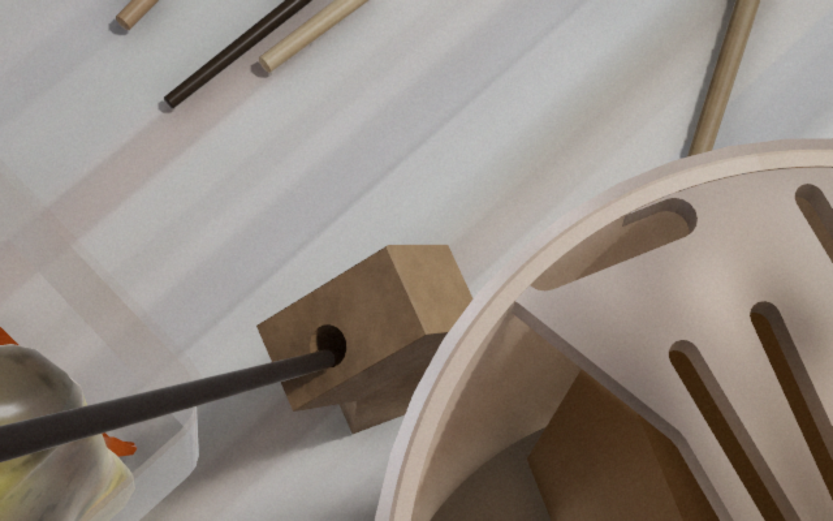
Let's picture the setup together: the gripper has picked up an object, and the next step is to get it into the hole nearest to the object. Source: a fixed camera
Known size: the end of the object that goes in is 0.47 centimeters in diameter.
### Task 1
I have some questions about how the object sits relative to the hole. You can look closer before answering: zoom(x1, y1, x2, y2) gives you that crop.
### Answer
zoom(240, 290, 380, 430)
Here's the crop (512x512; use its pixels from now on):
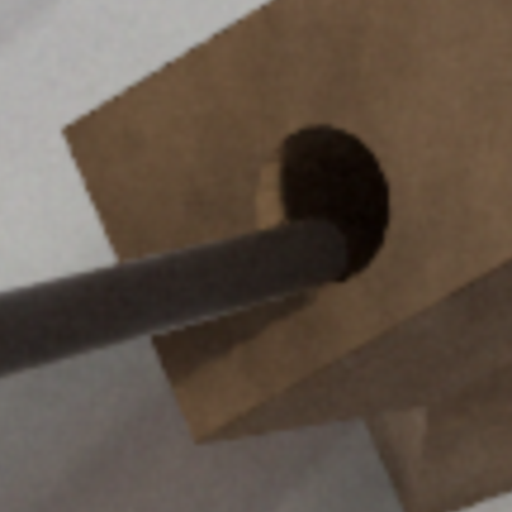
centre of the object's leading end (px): (321, 250)
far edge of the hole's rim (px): (256, 212)
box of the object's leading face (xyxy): [290, 216, 351, 284]
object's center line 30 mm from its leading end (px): (86, 312)
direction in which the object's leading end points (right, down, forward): [0.42, -0.07, 0.90]
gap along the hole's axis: 1 mm
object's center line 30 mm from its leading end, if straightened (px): (54, 282)
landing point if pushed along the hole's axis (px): (328, 249)
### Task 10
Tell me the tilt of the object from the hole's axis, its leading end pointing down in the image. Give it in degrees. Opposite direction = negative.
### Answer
-4
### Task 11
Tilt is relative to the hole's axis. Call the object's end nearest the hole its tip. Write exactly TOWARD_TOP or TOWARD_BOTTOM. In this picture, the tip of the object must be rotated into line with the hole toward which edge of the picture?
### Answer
TOWARD_BOTTOM
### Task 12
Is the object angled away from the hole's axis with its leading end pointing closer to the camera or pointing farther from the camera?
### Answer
farther
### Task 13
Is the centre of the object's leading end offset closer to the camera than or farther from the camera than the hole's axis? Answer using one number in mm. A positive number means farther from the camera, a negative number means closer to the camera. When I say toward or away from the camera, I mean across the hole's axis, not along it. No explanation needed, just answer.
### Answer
0
